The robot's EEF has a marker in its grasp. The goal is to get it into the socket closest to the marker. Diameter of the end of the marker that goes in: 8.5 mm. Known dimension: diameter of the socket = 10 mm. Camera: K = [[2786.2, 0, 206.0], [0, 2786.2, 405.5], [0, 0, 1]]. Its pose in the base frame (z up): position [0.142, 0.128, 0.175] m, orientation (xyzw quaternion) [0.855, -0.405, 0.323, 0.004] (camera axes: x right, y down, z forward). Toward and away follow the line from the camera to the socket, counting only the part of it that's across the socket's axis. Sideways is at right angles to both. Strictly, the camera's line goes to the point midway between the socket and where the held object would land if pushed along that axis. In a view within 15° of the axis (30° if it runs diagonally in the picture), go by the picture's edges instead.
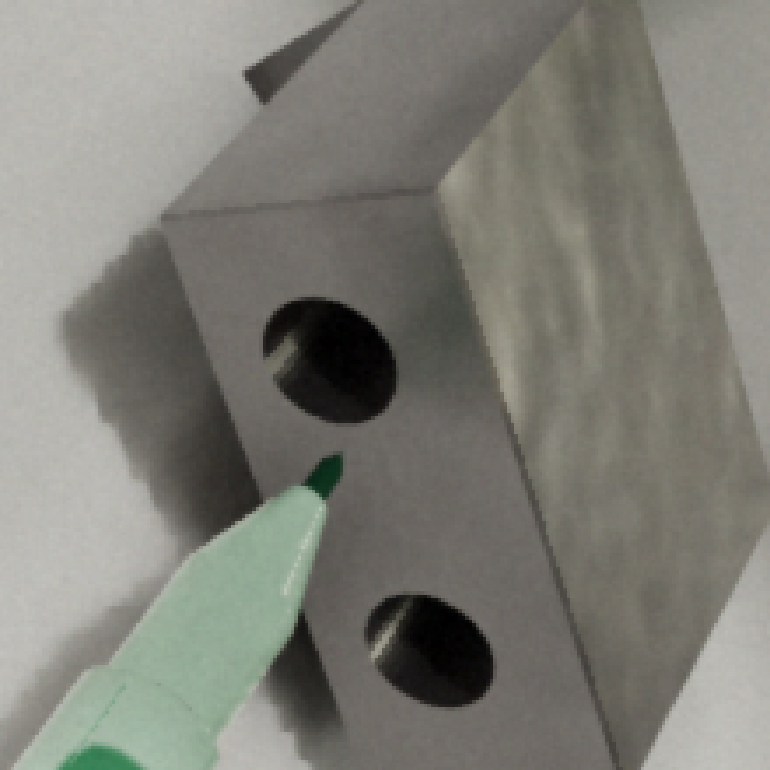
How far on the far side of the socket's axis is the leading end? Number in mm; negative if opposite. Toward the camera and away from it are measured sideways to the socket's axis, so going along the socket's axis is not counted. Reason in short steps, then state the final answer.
Leading end at (345, 449), socket at (329, 362)
Gap along the axis ≈ 4.4 mm
Pushed straight in, it lands at (370, 414)
Its miss has a component of 16.4 px away from the camera
Scale that way ≈ 11.13 px/mm
Offset = 16.4 / 11.13 = 1.5 mm
Final answer: +1.5
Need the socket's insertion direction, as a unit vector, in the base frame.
[0.97, -0.15, -0.21]
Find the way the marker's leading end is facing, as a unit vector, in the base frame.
[1.00, -0.04, 0.04]
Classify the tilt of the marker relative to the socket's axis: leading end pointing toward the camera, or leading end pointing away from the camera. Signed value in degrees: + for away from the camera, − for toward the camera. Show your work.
If it were straight, the marker would be seen about 42° from end-on
It's seen about 57° from end-on
Its back end leans 57 - 42 = 15° away from the camera, so its leading end points toward the camera
Final answer: -15
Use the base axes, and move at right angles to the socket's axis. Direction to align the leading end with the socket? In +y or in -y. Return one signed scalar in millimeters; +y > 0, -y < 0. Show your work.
Move right ≈ -4.4 mm, along [-0.08, -0.95, 0.31]
Move away from the camera ≈ -1.5 mm, along [-0.24, -0.29, -0.93]
y: -4.4 × -0.95 + -1.5 × -0.29 = 4.6 mm
Final answer: +4.6
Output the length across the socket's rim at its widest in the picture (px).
147 px
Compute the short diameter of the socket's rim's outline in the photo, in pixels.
111 px
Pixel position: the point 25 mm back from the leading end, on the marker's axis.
(149, 722)
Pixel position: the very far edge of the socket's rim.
(295, 406)
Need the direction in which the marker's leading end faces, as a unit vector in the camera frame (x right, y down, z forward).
[0.52, -0.68, 0.53]
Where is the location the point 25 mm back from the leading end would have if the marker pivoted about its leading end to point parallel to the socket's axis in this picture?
(180, 668)
